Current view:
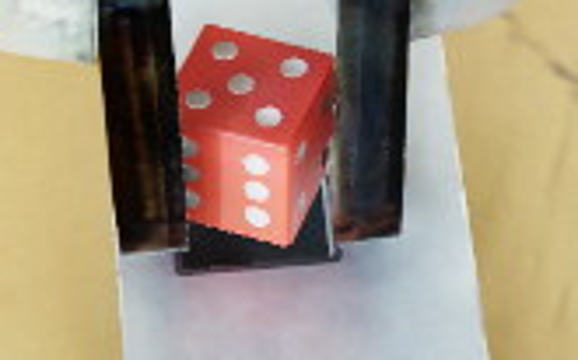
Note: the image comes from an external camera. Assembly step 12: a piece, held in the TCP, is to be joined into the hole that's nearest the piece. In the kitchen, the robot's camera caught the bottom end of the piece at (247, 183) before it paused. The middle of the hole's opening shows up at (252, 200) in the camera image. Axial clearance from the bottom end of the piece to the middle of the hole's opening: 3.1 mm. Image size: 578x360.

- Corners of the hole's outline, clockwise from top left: (171, 146), (319, 133), (334, 256), (182, 269)
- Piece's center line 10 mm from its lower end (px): (246, 113)
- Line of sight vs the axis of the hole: 35°
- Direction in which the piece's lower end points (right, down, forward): [0.01, 0.74, 0.67]
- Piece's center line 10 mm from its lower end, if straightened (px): (244, 125)
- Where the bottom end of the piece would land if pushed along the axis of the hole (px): (248, 200)
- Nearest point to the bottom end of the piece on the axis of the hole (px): (251, 183)

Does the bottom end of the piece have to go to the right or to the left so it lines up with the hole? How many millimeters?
0 mm

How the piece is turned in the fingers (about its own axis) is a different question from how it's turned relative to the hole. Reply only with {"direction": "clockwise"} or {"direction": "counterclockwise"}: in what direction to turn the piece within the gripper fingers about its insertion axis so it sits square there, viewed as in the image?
{"direction": "counterclockwise"}

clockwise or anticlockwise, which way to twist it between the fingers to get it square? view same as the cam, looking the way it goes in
anticlockwise

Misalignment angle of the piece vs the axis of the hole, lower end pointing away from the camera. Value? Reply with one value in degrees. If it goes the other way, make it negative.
-9

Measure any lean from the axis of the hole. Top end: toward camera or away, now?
away

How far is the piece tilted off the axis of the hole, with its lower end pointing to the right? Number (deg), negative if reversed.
-1

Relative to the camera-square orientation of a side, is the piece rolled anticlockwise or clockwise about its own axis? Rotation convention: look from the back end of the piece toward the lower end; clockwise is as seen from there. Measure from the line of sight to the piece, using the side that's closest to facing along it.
Clockwise

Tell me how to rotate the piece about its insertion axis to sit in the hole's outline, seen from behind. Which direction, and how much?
Counterclockwise, 25 degrees

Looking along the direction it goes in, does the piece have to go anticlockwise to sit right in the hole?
Yes
